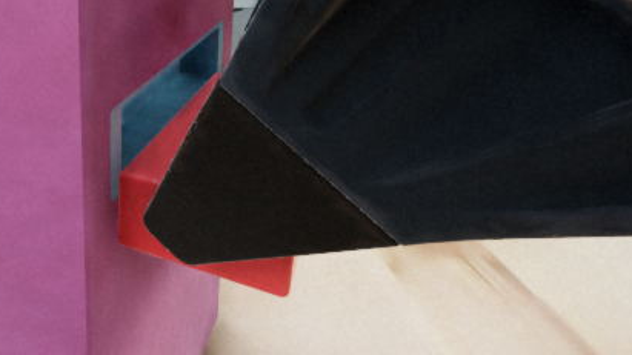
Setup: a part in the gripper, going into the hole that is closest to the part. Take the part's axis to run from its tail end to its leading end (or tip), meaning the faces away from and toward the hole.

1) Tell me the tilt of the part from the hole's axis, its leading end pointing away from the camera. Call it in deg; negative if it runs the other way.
-0.6

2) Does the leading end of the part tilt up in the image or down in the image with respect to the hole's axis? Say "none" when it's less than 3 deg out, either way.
none
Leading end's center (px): [175, 140]
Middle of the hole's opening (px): [180, 90]
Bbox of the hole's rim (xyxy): [121, 26, 219, 186]
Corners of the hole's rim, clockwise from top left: [121, 107], [219, 26], [216, 79], [121, 186]

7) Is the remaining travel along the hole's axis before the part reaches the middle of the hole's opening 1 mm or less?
Yes
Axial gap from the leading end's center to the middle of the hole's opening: 0.3 mm
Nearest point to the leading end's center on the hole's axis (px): [181, 90]
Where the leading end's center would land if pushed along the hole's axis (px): [173, 140]
